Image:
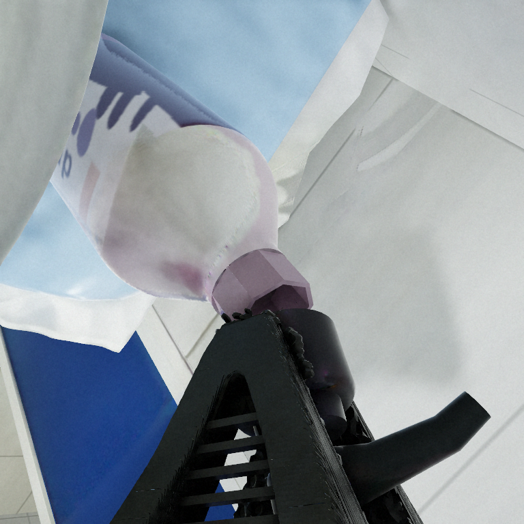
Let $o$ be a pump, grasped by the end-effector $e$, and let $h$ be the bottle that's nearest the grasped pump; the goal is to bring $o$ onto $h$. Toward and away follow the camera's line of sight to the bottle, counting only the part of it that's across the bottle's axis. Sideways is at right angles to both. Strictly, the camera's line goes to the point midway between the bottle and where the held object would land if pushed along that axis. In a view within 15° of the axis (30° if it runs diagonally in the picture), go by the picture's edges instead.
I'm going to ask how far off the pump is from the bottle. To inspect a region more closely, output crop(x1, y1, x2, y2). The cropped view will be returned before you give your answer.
crop(160, 220, 370, 430)
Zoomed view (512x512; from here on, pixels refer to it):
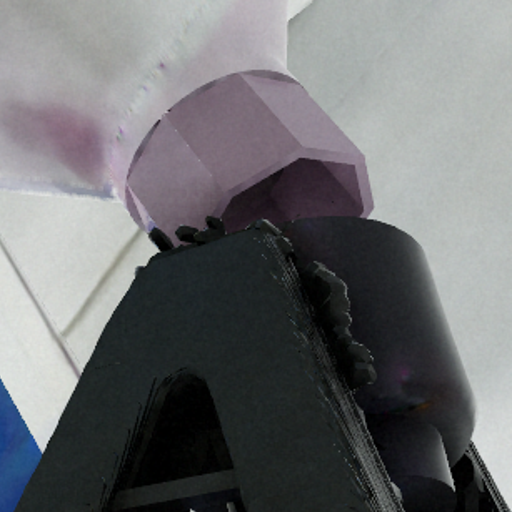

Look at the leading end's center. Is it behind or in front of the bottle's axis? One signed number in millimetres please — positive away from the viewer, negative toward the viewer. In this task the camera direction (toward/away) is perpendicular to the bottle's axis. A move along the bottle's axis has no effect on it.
-5.5

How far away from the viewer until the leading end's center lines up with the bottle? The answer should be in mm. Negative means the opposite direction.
5.5

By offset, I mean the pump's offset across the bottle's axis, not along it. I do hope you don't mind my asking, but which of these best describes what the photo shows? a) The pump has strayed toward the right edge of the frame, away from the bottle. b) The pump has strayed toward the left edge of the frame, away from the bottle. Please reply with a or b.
b

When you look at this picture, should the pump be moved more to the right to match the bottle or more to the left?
right

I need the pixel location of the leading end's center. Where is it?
(286, 305)

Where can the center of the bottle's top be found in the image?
(282, 233)

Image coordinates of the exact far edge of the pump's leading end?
(333, 362)

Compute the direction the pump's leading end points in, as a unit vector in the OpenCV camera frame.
[-0.22, -0.74, 0.63]

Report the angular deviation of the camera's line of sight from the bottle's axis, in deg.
55.1°

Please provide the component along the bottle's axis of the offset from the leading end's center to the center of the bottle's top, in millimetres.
11.2 mm

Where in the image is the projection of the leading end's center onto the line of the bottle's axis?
(336, 300)

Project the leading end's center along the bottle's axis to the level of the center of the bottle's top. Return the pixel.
(233, 235)
